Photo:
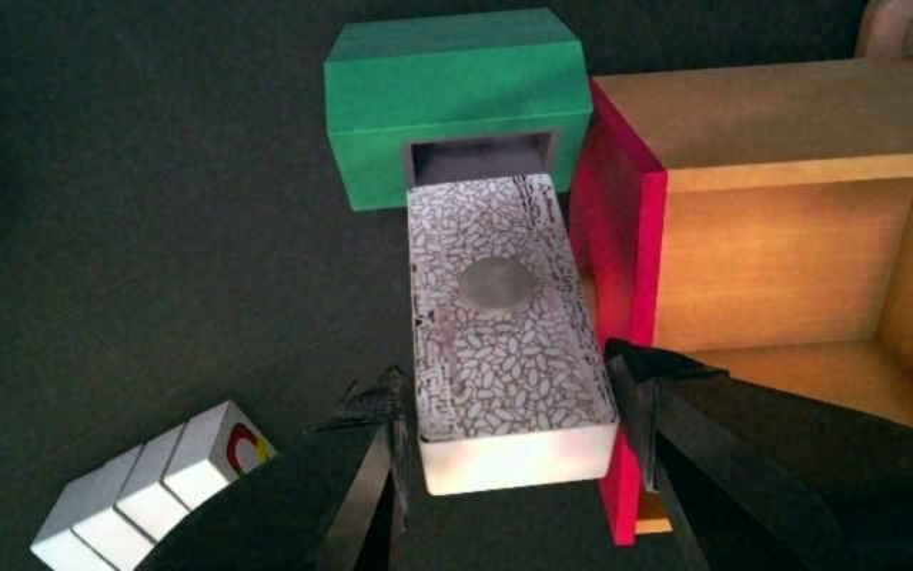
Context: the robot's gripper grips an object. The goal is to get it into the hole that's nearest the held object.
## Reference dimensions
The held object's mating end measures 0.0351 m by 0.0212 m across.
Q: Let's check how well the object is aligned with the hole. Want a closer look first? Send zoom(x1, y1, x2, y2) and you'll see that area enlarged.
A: zoom(230, 30, 750, 550)
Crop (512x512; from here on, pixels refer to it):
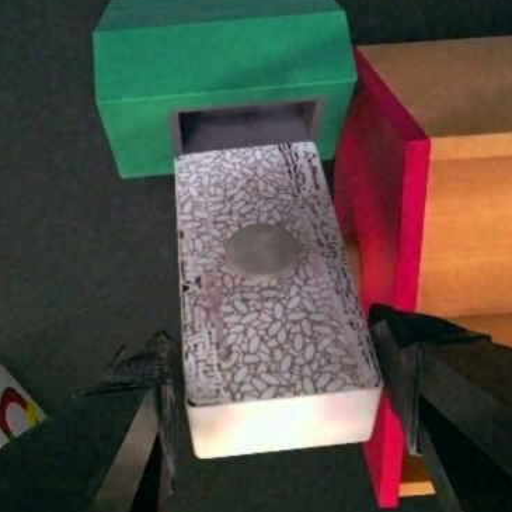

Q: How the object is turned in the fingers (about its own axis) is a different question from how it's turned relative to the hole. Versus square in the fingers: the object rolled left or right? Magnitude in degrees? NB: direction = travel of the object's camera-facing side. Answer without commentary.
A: right, 1°

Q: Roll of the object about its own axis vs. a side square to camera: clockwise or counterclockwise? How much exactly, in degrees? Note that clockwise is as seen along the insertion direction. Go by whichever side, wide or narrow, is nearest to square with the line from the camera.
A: clockwise, 5°

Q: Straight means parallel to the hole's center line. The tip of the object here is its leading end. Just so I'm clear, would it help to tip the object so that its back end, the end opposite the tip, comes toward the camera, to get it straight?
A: No

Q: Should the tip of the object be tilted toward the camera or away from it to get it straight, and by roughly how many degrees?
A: Toward the camera, 21°

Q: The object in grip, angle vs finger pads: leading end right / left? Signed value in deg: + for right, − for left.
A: 0

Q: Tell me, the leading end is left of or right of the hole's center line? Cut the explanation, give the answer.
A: left

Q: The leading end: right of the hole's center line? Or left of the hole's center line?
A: left

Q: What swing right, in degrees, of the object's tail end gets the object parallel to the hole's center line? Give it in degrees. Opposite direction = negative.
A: -2

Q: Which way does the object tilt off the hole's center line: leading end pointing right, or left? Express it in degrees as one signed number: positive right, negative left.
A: -2

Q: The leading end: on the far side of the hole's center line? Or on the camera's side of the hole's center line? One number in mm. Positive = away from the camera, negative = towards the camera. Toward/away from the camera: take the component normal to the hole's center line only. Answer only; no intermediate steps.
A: -3.8

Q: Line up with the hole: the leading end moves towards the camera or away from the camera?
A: away

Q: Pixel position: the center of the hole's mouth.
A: (246, 128)

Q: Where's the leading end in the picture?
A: (245, 178)

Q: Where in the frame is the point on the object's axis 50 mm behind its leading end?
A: (271, 340)

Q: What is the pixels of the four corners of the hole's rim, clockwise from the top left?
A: (177, 112), (316, 100), (307, 142), (182, 153)

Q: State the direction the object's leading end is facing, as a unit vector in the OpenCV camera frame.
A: [-0.09, -0.75, 0.65]

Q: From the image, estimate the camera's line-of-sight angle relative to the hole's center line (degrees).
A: 61°

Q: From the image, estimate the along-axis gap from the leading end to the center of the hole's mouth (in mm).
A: 16.5 mm

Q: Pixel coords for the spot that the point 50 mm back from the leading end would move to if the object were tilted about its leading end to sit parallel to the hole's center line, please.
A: (268, 372)

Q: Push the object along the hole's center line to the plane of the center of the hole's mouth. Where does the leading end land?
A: (239, 122)
